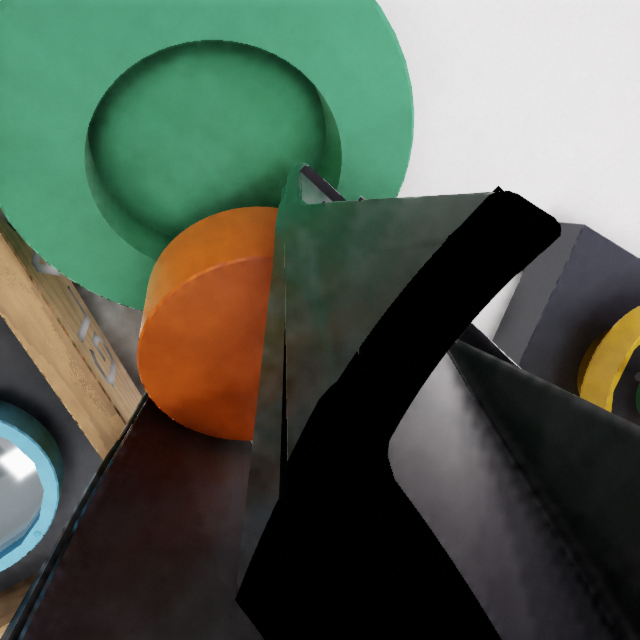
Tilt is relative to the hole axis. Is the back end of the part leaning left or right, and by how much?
Left, 4°

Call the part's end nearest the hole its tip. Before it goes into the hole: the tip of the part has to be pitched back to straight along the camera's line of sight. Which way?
Toward the lens

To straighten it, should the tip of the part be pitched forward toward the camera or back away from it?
The tip should be pitched forward toward the camera.

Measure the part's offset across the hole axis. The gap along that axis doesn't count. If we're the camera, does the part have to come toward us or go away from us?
toward us
